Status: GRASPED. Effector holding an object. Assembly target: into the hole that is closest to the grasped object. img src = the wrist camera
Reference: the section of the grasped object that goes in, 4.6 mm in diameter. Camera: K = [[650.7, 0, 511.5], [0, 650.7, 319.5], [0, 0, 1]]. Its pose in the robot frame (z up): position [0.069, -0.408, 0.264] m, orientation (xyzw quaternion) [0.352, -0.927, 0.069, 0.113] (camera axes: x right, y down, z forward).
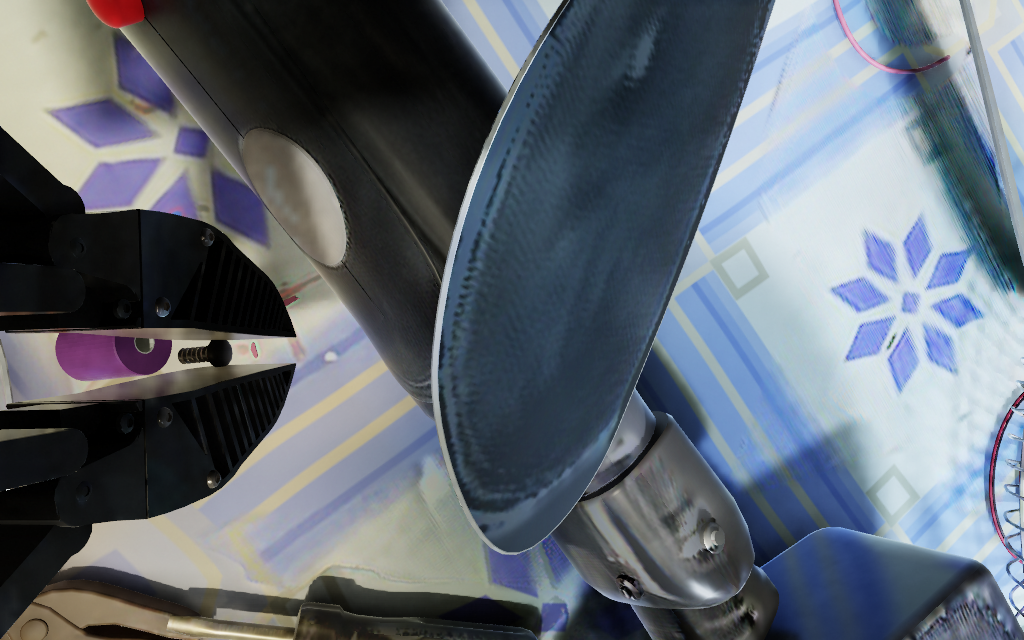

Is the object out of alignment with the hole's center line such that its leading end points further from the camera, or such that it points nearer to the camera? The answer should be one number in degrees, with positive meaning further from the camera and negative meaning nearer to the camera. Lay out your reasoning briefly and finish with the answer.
If it were straight, the object would be seen about 43° from end-on
It's seen about 47° from end-on
Its back end leans 47 - 43 = 4° further from the camera, so its leading end points nearer to the camera
So: -4
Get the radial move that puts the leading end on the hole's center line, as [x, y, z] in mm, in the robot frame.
[3.8, -3.7, -0.2]
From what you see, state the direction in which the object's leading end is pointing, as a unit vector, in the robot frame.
[0.59, 0.62, -0.52]
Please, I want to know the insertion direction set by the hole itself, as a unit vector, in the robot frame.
[0.55, 0.60, -0.58]
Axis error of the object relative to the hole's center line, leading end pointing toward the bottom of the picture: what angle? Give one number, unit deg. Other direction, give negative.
-1
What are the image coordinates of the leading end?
(178, 356)
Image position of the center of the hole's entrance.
(144, 342)
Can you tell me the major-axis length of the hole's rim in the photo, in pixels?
21
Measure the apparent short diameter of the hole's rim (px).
18
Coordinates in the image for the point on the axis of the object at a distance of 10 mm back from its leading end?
(207, 353)
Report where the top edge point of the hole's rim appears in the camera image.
(143, 331)
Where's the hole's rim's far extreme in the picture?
(153, 341)
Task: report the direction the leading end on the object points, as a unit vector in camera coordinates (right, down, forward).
[-0.96, 0.09, 0.28]
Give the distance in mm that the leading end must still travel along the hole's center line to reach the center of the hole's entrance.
12.3 mm
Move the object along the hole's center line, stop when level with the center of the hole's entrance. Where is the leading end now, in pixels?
(145, 360)
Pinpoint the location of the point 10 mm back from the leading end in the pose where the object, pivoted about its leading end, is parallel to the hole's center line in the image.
(205, 353)
